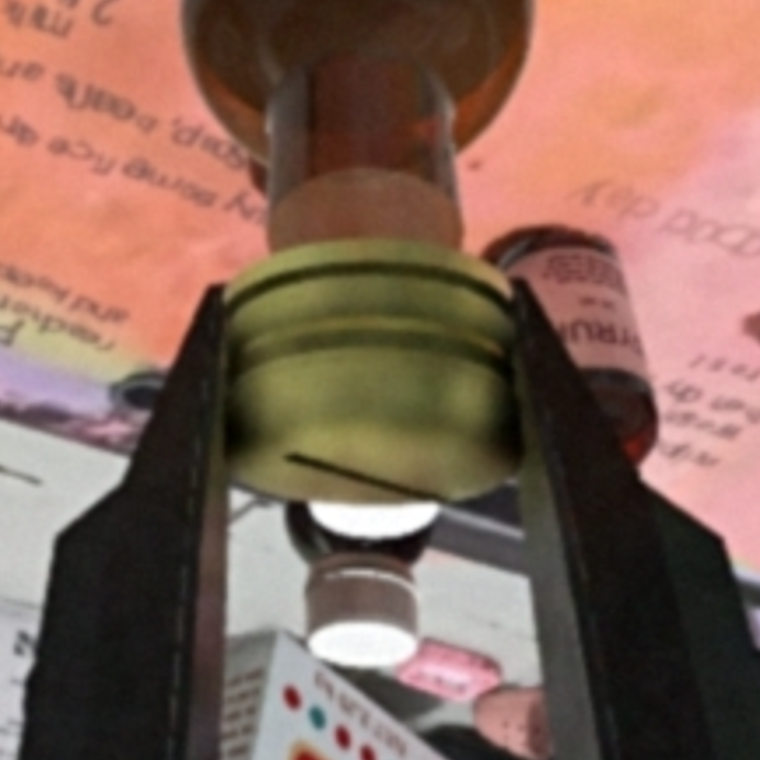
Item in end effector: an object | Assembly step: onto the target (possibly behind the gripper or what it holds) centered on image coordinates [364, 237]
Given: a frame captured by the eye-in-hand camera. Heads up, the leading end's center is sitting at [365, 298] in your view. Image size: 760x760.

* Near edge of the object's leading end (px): [361, 232]
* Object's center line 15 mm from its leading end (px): [369, 437]
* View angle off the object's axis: 66°
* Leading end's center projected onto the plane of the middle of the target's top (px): [361, 228]
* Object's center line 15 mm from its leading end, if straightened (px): [370, 421]
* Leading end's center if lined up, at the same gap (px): [367, 307]
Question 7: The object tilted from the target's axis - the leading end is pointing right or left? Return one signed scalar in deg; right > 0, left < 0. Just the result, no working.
1
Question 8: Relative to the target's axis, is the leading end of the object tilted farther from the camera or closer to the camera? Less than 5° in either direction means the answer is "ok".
Closer
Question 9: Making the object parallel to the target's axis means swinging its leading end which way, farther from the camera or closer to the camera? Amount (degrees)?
Farther, 14°
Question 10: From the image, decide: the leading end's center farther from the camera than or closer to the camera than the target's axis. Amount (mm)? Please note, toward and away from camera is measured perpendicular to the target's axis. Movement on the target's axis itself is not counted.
Closer, 2 mm
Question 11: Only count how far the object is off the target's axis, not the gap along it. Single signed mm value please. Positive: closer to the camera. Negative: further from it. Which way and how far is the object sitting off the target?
2
